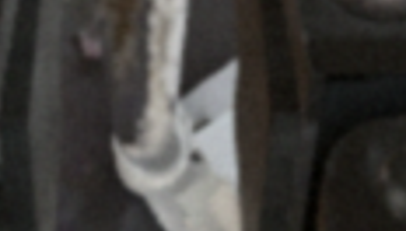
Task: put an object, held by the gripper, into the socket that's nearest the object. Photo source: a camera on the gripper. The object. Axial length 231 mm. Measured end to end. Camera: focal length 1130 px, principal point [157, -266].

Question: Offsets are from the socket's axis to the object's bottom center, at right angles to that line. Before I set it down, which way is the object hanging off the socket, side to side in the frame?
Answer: Left
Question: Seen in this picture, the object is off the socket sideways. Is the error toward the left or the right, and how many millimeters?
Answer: Toward the left, 2.6 mm
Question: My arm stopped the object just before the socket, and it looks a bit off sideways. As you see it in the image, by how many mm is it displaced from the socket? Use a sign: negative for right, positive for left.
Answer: +2.6 mm
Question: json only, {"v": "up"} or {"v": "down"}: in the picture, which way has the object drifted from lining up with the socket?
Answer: {"v": "up"}
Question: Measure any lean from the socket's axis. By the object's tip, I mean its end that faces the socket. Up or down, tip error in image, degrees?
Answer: Down 3°
